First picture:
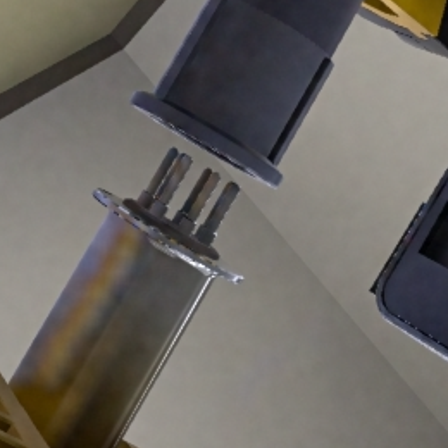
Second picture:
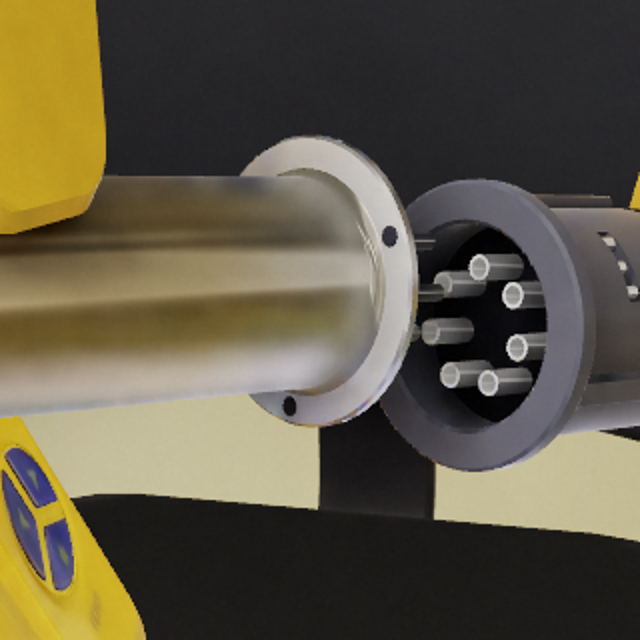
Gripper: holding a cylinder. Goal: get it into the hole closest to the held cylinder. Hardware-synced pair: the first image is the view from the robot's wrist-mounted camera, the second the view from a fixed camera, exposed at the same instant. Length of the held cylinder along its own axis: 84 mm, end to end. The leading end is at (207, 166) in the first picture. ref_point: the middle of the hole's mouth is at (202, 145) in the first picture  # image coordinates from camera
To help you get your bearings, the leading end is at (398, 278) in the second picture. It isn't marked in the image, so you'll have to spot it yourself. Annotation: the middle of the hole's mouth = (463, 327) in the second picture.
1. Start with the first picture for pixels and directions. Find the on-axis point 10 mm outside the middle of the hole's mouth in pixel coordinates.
(173, 195)

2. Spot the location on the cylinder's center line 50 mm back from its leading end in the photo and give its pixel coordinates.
(54, 428)

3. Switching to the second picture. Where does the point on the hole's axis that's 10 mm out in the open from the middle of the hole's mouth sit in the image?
(395, 331)

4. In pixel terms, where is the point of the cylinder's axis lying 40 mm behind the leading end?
(94, 292)

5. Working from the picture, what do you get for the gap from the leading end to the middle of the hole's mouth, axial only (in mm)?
2.9 mm

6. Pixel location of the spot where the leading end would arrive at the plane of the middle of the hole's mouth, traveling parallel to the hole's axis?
(417, 277)

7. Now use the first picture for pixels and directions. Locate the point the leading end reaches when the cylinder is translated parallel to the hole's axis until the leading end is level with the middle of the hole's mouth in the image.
(215, 151)

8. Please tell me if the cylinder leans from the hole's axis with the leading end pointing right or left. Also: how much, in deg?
0°

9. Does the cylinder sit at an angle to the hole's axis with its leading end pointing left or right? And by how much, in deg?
0°

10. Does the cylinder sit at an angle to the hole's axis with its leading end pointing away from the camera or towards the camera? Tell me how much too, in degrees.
Towards, 1°

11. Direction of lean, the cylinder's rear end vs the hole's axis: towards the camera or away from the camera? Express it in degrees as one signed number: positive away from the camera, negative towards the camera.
1

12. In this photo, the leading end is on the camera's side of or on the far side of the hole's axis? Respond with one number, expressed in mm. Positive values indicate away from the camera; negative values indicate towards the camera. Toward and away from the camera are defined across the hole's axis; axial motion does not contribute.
-7.8

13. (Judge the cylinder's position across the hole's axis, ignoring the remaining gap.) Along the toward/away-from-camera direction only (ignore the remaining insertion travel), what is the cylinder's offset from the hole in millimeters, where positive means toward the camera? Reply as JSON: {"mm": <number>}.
{"mm": 7.8}

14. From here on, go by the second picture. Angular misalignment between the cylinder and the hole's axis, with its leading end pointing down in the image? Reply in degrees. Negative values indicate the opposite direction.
0

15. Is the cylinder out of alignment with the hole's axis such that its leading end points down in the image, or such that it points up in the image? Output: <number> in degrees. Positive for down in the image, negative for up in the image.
0
